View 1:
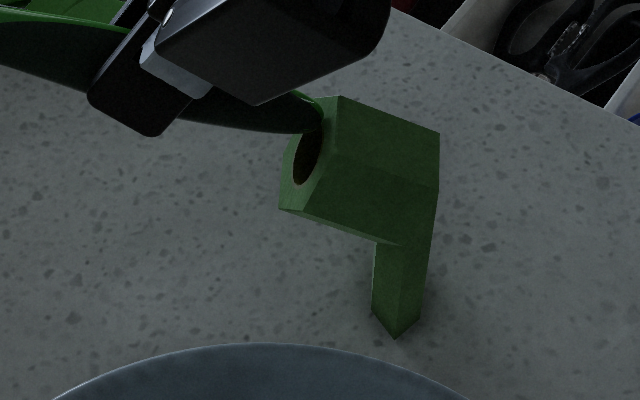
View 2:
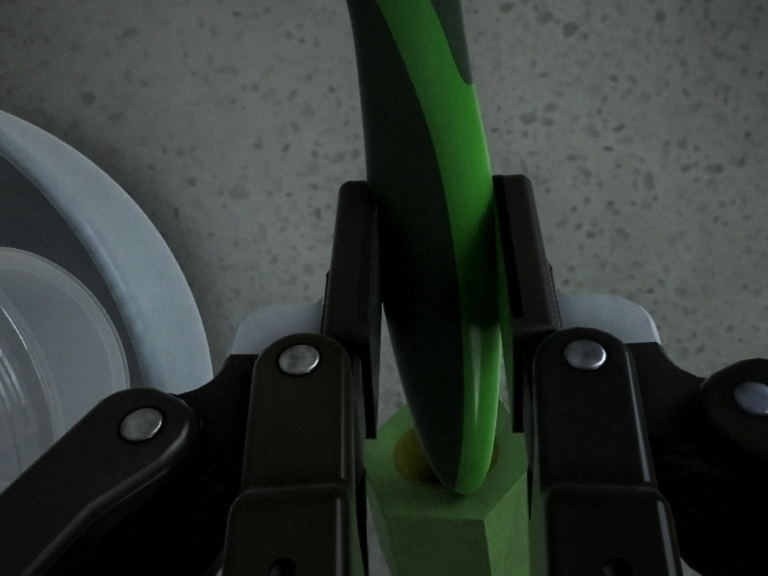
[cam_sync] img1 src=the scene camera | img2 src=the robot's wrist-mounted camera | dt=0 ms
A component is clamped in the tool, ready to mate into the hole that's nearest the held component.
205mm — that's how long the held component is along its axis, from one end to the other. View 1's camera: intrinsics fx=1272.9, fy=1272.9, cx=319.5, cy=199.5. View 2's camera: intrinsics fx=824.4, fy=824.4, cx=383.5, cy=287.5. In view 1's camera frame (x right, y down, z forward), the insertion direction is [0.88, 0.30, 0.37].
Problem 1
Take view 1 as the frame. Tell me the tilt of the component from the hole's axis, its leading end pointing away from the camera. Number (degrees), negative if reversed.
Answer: -5
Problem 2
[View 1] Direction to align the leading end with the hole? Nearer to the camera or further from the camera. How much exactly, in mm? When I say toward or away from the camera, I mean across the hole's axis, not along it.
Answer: Further, 4 mm
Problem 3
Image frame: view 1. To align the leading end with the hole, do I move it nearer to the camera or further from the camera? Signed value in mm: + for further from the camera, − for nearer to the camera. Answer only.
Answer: 4
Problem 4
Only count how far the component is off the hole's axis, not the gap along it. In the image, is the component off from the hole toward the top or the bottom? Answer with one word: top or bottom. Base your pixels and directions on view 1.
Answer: top
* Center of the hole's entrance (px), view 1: (307, 152)
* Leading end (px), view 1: (323, 119)
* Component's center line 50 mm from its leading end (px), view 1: (146, 73)
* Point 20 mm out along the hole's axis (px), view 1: (242, 129)
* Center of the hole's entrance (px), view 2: (445, 452)
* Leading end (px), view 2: (465, 488)
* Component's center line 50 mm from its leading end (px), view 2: (434, 255)
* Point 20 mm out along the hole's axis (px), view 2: (433, 379)
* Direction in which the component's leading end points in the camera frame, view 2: [0.15, 0.88, 0.45]
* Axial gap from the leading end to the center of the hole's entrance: 1 mm
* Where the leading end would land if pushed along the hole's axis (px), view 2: (465, 489)
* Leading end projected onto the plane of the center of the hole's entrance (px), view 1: (324, 120)
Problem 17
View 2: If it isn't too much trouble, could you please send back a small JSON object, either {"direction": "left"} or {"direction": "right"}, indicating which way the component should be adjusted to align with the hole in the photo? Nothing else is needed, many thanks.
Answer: {"direction": "left"}
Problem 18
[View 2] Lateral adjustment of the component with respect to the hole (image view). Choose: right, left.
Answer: Left
